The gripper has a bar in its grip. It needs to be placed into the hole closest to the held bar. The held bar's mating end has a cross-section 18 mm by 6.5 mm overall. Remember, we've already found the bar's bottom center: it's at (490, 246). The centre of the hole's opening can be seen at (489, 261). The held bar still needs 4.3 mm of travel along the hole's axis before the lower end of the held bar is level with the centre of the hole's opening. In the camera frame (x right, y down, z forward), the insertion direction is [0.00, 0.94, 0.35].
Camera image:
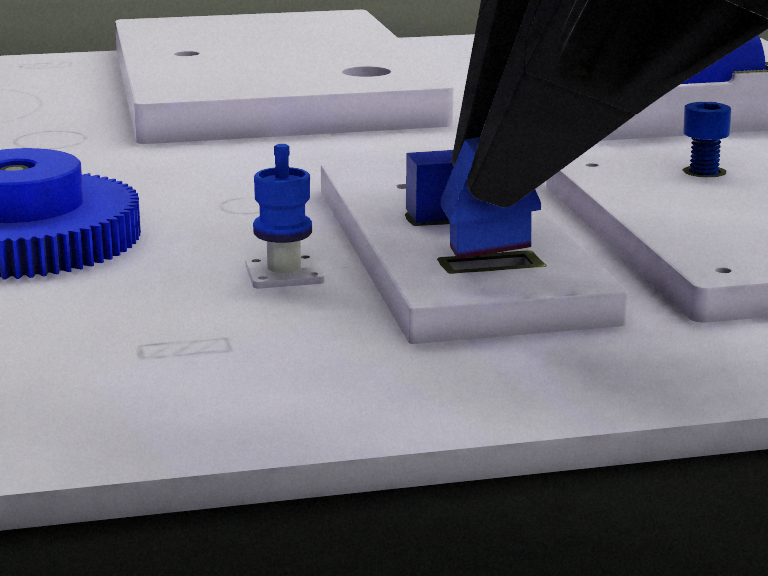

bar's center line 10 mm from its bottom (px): (490, 208)
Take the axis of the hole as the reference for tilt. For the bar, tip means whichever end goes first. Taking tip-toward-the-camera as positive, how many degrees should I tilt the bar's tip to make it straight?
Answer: 9 degrees
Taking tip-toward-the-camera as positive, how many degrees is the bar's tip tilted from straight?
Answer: -9 degrees
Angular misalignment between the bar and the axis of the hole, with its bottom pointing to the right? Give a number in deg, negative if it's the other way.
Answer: +1
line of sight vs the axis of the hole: 70°
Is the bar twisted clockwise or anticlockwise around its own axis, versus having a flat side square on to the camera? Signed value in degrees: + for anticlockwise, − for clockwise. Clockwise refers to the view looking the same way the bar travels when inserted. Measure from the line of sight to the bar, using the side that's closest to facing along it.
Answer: +18
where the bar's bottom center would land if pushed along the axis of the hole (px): (490, 264)
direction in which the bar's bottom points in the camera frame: [0.04, 0.86, 0.50]
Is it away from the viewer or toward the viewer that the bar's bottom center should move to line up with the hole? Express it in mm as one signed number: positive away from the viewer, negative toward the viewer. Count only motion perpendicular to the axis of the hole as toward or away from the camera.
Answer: +2
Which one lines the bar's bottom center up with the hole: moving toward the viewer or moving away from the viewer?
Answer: away
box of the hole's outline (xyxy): [445, 253, 534, 270]
